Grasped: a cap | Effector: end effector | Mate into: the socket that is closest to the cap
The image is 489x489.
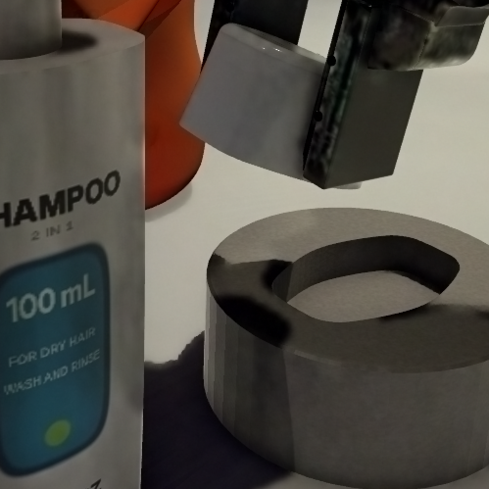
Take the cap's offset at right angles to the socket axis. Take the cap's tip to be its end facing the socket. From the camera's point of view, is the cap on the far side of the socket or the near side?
The near side
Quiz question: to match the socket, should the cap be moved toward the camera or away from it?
Away from it
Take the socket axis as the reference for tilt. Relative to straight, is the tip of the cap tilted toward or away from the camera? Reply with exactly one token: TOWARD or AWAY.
TOWARD
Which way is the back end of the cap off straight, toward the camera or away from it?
Away from the camera, by 13°.
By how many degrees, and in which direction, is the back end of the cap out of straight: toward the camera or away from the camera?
13°, away from the camera
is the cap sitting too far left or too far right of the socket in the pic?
too far left
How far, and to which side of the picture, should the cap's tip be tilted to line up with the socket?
20° to the right
